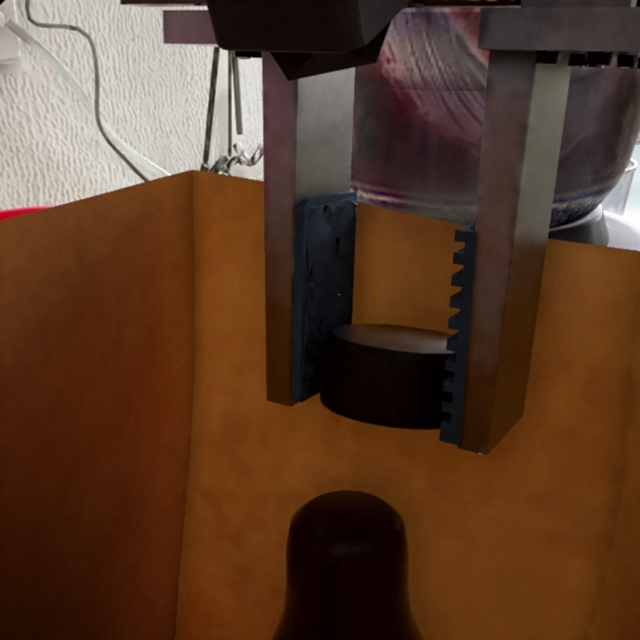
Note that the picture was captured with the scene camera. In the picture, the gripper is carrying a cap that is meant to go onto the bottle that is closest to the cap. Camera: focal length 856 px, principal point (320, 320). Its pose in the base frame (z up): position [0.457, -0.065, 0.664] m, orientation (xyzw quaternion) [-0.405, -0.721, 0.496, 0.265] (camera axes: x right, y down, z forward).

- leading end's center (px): (394, 407)
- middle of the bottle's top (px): (346, 512)
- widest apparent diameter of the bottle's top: 97 px
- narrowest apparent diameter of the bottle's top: 56 px
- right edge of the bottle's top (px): (396, 513)
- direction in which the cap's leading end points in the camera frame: [-0.09, 0.98, 0.17]
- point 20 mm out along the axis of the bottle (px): (346, 432)
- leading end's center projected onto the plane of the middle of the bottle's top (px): (392, 510)
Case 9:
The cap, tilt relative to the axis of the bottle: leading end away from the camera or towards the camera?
towards
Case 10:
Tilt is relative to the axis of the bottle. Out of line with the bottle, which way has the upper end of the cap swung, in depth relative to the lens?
Away from the lens
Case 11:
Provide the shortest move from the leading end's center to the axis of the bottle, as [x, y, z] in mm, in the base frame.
[5.8, -8.2, 0.0]
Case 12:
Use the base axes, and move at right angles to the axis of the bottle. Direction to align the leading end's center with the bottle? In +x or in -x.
+x
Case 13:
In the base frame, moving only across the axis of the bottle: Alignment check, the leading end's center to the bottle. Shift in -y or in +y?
-y
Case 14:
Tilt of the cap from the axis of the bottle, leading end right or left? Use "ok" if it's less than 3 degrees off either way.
left
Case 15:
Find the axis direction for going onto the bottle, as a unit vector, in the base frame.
[0.00, 0.00, -1.00]
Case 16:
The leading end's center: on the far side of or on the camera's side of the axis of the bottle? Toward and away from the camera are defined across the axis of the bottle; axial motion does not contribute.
far side
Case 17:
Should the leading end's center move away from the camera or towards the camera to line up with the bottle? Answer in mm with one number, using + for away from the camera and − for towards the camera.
-1.1
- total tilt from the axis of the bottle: 13.5 degrees
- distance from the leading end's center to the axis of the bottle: 10.1 mm
